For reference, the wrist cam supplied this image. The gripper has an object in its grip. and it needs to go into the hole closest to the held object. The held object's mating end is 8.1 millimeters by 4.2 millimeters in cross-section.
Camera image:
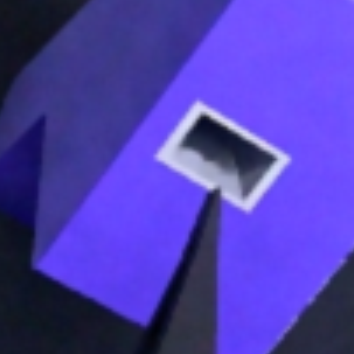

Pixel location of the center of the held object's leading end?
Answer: (214,192)
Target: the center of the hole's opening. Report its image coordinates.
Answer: (223,157)
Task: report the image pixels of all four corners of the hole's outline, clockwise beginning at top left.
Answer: (202,111), (278,157), (243,202), (168,157)
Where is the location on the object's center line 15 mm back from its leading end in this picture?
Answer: (193,279)
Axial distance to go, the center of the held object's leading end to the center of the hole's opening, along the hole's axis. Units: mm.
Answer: 14.9 mm
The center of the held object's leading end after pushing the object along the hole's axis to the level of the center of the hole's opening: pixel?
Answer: (203,129)
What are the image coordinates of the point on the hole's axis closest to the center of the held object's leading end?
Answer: (236,222)
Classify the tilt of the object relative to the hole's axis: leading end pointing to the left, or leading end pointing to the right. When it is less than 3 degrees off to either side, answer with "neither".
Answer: right
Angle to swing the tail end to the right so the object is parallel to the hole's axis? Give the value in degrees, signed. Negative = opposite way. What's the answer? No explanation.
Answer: 13
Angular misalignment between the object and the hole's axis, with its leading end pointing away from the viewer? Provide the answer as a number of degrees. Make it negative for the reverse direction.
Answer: -2
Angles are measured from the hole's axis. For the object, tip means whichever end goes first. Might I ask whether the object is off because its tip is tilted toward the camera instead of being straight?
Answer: Yes
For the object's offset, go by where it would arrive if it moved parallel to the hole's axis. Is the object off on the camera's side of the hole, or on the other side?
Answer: the camera's side
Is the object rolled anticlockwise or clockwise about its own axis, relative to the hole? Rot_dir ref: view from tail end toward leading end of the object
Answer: clockwise
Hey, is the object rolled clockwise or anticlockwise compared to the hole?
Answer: clockwise
